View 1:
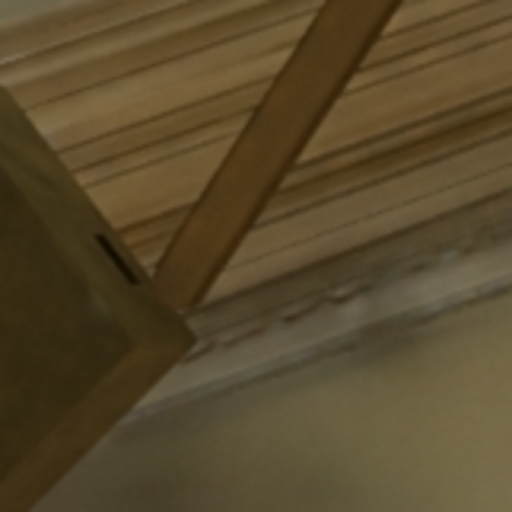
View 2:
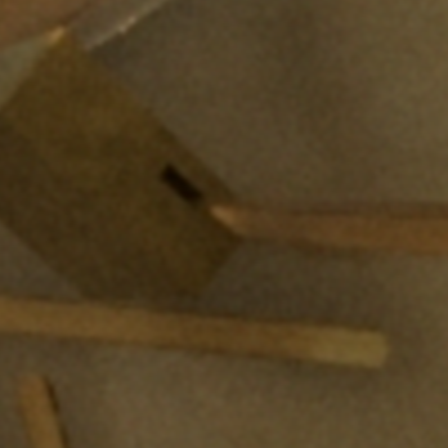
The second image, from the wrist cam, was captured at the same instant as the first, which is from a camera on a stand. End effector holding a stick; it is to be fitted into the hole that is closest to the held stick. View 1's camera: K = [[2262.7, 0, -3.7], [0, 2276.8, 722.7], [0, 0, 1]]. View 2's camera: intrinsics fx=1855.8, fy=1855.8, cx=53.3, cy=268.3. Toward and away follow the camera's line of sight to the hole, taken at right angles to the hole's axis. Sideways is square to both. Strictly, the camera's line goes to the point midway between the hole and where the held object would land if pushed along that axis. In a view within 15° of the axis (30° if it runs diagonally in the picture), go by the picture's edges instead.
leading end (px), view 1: [167, 300]
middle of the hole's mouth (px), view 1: [116, 259]
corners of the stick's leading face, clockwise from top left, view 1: [145, 284], [154, 281], [189, 317], [180, 320]
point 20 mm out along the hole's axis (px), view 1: [275, 92]
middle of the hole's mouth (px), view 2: [182, 187]
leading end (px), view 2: [227, 217]
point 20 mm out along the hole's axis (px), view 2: [270, 174]
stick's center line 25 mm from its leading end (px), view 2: [293, 221]
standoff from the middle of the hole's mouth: 1.1 mm
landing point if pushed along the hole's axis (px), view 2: [222, 218]
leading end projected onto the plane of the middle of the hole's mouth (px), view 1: [158, 309]
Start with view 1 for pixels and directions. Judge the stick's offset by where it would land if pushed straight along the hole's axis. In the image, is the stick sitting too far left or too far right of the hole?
Right
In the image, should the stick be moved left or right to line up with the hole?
Left
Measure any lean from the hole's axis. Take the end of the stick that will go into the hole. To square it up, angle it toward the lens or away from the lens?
Toward the lens
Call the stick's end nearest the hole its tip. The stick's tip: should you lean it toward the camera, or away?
toward
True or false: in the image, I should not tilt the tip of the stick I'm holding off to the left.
False
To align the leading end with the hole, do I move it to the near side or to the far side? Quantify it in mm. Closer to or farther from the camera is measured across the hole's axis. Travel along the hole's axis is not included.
1.4 mm to the far side
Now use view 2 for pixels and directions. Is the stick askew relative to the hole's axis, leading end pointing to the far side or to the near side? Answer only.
far side
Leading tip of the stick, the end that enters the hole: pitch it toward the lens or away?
Toward the lens
